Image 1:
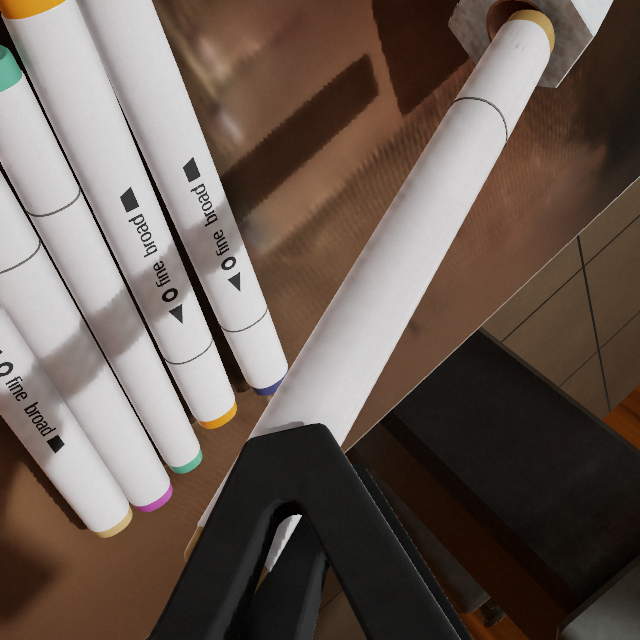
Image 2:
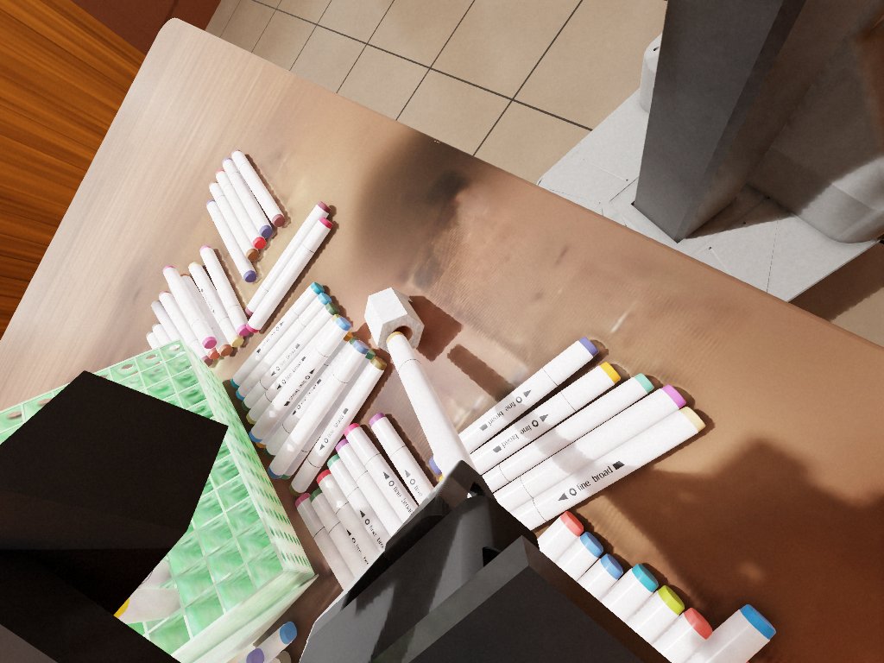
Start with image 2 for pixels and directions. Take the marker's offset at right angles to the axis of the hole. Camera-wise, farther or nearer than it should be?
Nearer
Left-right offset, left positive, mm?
5 mm
